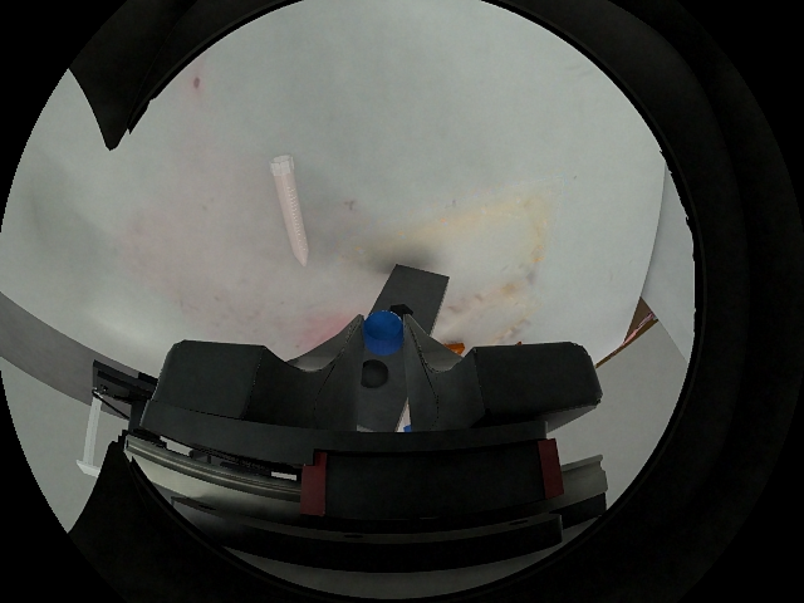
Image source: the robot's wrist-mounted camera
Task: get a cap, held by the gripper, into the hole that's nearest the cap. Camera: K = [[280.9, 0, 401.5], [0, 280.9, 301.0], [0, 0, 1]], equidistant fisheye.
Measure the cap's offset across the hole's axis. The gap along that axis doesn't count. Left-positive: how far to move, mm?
10 mm
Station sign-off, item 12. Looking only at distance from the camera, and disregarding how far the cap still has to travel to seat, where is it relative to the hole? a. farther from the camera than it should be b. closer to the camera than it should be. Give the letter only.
b
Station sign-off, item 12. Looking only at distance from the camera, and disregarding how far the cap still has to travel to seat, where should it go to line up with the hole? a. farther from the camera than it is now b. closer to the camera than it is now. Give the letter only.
a
